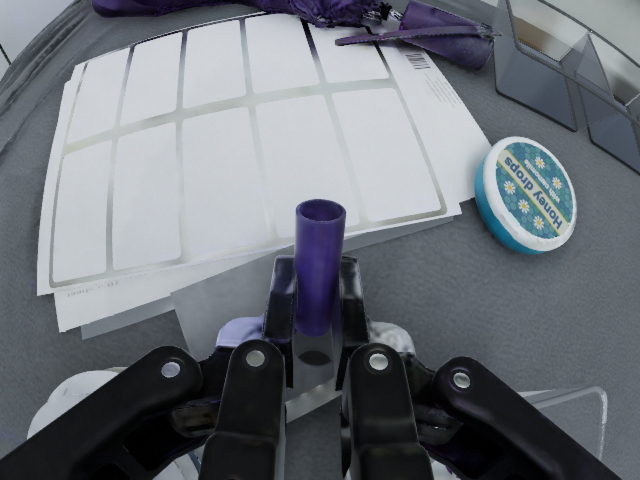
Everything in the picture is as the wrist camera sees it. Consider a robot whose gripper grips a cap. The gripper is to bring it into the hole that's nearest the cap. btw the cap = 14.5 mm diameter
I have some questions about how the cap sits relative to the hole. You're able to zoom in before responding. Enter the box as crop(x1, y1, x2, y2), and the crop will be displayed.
crop(240, 160, 470, 390)
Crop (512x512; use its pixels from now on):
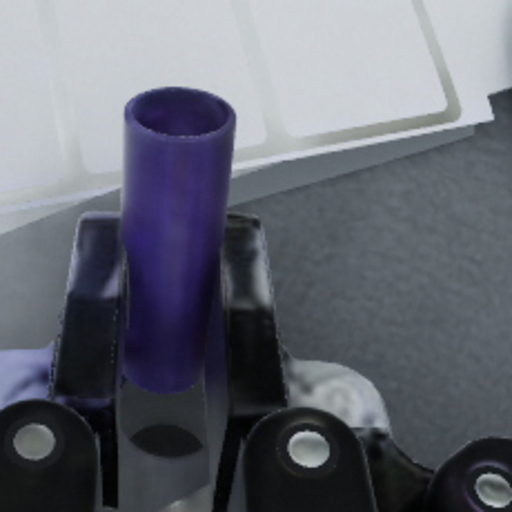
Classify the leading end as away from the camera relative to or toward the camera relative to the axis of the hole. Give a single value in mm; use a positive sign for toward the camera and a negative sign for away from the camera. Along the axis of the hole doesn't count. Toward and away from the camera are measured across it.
-7
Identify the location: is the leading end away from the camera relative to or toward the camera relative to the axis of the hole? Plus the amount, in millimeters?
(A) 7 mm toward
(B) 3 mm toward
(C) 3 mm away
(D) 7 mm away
D
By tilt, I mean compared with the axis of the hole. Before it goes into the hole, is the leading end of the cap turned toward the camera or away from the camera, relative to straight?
toward
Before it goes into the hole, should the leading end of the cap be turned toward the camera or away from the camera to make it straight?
away
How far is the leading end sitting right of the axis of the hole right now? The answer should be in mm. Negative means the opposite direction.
-2
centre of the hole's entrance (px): [170, 408]
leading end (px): [163, 360]
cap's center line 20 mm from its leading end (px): [169, 266]
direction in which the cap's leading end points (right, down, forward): [-0.06, 0.83, 0.55]
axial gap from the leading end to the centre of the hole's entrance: 3 mm
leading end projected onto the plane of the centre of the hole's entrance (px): [162, 369]
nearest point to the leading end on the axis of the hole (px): [170, 400]
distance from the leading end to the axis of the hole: 7 mm
